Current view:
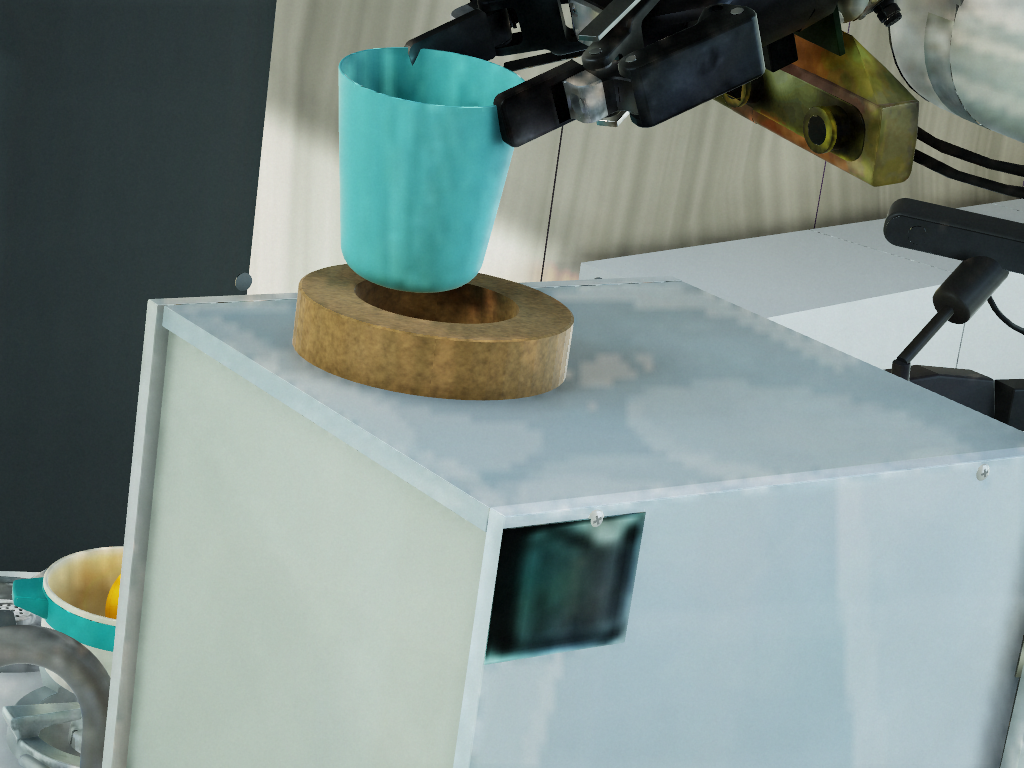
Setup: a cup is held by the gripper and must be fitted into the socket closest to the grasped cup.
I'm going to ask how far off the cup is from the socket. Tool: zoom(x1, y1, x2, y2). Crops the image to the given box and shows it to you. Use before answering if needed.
zoom(210, 0, 630, 420)
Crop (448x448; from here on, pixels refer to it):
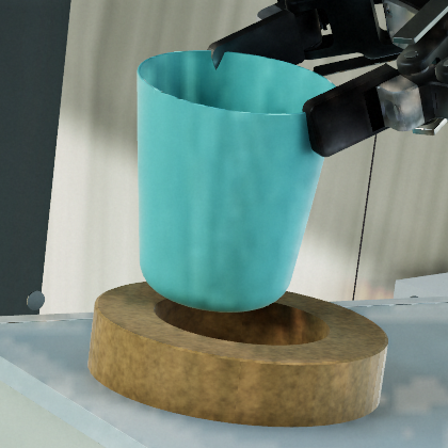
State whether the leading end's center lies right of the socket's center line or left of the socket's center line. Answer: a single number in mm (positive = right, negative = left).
-12.5
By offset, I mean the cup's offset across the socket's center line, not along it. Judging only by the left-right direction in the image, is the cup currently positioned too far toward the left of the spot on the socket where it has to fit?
Yes
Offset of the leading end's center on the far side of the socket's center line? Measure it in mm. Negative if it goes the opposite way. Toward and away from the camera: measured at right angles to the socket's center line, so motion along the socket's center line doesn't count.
20.6
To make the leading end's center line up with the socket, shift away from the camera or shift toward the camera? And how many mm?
Toward, 20.6 mm
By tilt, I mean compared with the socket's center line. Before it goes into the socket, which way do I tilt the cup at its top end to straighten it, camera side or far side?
Far side
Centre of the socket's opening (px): (242, 319)
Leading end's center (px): (212, 291)
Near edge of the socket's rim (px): (239, 342)
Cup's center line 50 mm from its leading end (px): (228, 168)
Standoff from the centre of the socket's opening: 4.0 mm
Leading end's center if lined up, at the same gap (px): (243, 308)
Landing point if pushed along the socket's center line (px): (211, 301)
